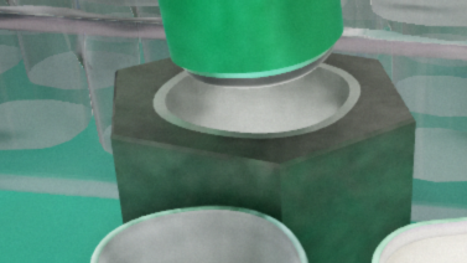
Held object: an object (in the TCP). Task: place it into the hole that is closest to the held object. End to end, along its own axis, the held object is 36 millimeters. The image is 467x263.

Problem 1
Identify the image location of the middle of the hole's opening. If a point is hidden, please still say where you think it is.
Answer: (259, 92)

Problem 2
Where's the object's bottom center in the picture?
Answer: (262, 64)

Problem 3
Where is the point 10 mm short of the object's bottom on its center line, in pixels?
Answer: (253, 7)

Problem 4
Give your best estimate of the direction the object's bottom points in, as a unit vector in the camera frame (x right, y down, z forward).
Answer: [0.06, 0.83, 0.55]

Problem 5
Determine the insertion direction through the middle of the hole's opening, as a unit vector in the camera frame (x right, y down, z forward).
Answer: [-0.05, 0.84, 0.54]

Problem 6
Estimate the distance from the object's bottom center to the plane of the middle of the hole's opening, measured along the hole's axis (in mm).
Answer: 3.4

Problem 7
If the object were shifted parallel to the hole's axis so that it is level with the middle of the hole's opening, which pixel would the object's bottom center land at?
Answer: (263, 82)

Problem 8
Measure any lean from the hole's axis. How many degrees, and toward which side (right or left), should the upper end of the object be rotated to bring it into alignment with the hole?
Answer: 7° to the right

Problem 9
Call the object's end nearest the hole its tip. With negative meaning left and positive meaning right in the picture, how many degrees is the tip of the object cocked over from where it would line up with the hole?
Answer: 7°

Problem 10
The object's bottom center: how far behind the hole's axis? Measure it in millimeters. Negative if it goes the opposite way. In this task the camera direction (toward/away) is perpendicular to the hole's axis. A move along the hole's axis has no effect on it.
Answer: +4.6

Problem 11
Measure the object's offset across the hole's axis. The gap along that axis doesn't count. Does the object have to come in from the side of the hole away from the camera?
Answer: Yes
